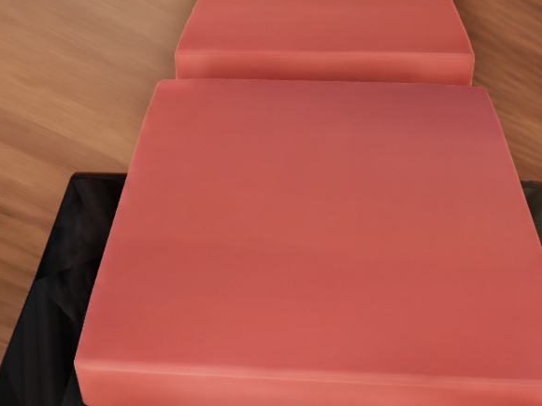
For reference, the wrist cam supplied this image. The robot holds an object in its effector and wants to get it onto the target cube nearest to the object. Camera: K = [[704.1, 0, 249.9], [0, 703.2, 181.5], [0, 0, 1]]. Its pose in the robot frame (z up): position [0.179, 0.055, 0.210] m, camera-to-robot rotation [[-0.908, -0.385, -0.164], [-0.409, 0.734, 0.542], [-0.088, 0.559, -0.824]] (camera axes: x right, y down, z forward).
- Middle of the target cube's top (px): (317, 183)
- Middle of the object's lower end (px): (312, 196)
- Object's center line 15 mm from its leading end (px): (312, 317)
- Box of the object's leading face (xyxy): [155, 73, 489, 292]
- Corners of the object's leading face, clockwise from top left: (155, 73), (489, 82), (434, 292), (180, 281)
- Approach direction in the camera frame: [0.09, -0.56, 0.82]
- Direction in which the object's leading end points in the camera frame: [0.06, -0.67, 0.74]
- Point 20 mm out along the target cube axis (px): (314, 320)
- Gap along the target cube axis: 2.9 mm
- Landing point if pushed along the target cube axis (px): (312, 180)

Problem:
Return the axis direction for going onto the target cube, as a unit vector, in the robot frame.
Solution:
[0.00, 0.00, -1.00]

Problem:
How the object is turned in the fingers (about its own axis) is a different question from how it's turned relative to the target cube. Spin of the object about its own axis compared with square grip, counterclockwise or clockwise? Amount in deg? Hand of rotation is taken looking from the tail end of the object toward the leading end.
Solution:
Clockwise, 0.5 deg

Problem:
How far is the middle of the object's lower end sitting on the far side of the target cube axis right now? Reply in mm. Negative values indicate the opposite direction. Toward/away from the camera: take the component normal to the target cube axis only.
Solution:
-0.3

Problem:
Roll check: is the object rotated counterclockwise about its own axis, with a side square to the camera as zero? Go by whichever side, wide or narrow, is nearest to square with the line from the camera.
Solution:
No

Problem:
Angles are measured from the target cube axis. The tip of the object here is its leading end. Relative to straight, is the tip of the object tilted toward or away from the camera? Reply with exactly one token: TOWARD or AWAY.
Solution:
TOWARD

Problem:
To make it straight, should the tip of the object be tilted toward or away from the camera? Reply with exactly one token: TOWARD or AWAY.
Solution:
AWAY

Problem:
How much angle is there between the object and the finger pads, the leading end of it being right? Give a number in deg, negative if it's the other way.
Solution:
-0.1

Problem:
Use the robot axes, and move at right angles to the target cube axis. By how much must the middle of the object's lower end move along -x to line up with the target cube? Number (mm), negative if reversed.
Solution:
0.6

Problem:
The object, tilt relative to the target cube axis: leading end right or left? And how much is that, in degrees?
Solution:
Left, 1.1 deg

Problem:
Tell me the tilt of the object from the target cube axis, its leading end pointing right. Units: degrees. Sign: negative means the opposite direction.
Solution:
-1.1

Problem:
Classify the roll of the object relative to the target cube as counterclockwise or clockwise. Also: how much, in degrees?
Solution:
Clockwise, 1.1 deg

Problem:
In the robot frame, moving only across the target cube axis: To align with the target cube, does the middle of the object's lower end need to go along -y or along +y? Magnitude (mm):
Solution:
+y, 0.1 mm
